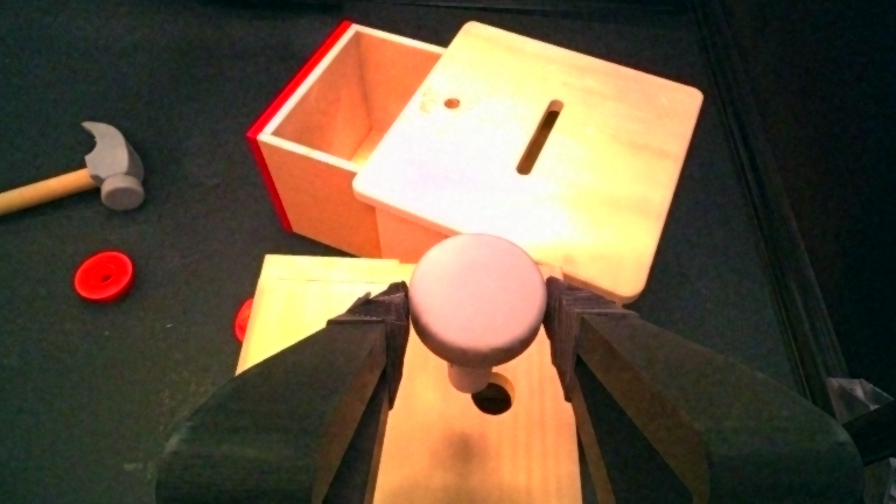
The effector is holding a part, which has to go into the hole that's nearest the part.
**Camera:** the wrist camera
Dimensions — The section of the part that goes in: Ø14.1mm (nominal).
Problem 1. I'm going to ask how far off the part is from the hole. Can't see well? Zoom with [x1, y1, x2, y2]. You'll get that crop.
[360, 284, 580, 504]
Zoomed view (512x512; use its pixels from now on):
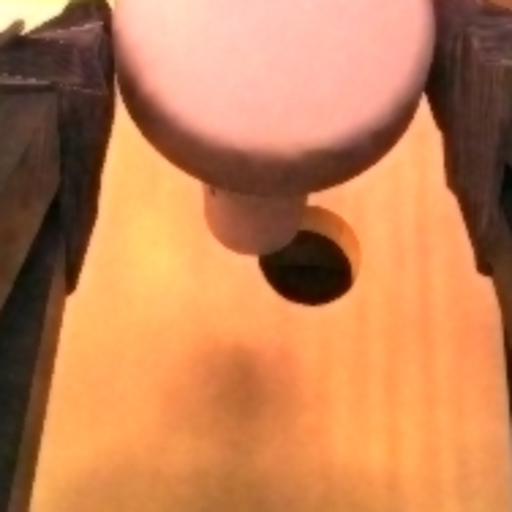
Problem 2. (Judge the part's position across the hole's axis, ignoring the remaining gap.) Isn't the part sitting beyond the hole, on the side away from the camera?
No
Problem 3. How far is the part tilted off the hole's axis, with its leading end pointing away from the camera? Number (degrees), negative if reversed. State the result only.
-1
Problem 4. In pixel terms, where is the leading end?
(253, 209)
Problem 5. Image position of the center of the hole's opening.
(310, 254)
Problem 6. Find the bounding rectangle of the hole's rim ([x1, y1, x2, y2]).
[258, 205, 361, 305]
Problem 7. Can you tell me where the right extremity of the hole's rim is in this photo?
(361, 265)
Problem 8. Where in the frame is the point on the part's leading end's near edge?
(243, 256)
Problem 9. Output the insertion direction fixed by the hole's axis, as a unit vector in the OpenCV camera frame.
[-0.02, 0.54, 0.84]
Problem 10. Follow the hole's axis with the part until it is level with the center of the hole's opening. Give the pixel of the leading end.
(243, 278)
